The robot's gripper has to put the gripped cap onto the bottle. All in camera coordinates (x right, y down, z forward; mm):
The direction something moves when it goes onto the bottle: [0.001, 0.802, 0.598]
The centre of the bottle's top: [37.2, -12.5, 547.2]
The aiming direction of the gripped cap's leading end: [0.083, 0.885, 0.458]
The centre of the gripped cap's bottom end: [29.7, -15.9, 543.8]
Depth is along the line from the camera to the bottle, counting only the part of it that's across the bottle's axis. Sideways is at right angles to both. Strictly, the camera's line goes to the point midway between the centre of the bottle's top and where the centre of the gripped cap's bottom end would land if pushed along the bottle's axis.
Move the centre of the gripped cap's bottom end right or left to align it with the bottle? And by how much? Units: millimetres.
right, 7.4 mm

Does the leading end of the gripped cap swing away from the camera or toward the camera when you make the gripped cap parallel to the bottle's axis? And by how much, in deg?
away, 9.0°

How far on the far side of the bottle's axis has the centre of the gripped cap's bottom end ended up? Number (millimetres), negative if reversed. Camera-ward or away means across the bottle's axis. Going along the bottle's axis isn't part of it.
-1.3

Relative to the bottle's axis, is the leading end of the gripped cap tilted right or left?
right
